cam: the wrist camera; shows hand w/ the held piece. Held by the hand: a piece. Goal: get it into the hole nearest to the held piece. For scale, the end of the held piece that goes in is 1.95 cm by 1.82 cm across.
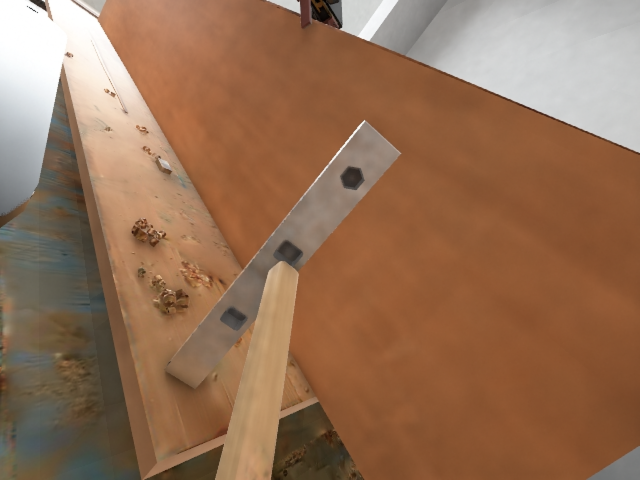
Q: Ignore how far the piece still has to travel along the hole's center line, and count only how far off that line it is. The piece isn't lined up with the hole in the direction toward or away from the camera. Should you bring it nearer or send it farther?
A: Nearer

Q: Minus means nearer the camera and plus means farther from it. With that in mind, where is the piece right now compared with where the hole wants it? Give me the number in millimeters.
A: +10.6 mm

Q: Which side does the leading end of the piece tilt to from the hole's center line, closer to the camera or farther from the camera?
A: closer

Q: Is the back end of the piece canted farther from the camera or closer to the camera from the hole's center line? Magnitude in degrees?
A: farther, 14°

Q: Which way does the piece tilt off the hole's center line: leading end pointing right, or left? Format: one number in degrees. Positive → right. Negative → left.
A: -5

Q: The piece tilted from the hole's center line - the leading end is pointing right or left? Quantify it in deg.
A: left, 5°
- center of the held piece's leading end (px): [283, 270]
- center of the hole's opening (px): [288, 254]
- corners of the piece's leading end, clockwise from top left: [268, 270], [282, 258], [299, 271], [285, 282]
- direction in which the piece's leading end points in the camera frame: [0.01, -0.53, 0.85]
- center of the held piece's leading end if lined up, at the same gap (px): [286, 258]
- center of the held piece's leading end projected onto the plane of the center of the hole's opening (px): [285, 266]
